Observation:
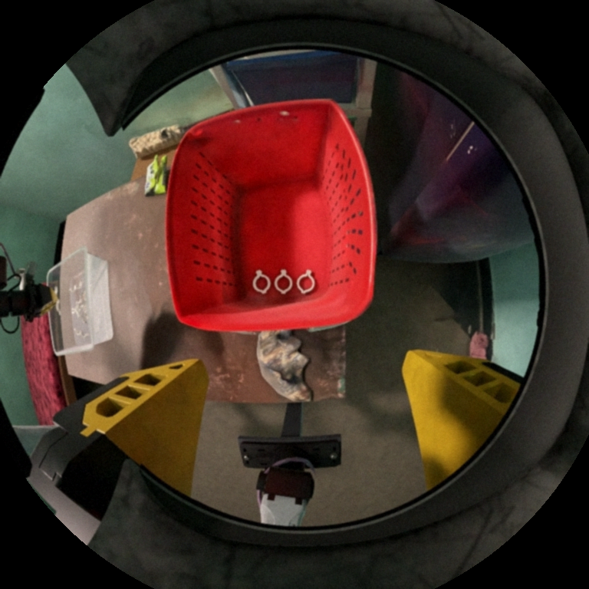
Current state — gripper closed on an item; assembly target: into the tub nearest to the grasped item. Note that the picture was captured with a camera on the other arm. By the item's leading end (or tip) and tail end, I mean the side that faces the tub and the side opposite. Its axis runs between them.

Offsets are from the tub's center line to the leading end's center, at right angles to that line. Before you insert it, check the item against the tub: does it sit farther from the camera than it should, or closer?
Farther
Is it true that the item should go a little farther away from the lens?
No
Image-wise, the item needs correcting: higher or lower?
Lower
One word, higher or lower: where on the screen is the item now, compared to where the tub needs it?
higher
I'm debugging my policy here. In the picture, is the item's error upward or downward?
Upward
